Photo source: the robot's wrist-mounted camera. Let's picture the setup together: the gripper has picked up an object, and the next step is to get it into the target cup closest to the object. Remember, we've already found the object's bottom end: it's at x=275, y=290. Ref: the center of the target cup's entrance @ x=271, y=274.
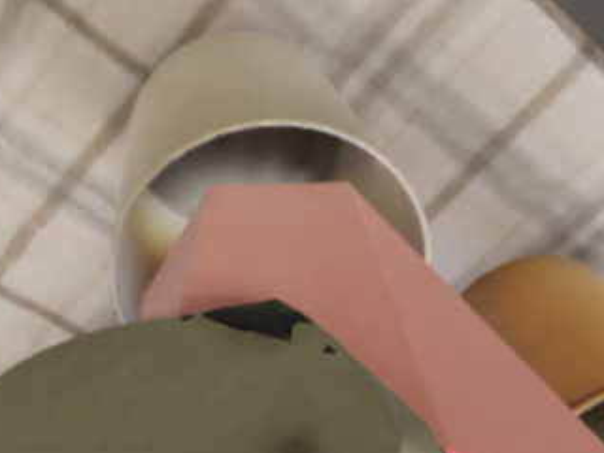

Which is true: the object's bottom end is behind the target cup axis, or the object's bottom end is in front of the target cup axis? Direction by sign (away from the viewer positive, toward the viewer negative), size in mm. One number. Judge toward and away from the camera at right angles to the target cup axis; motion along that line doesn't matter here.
-3.9

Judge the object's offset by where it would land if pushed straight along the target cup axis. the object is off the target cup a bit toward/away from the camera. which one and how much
toward, 3.9 mm

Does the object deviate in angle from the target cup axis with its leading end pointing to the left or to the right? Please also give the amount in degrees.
Left, 1°

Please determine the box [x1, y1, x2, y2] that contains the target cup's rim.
[113, 126, 424, 399]

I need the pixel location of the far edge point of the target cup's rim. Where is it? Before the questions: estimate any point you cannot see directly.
x=303, y=394

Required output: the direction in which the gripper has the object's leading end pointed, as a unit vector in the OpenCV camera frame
[-0.12, -0.43, 0.90]

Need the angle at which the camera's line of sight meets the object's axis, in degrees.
30°

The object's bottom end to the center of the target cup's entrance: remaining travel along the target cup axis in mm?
13.5 mm

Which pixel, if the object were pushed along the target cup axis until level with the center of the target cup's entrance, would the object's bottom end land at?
x=267, y=259
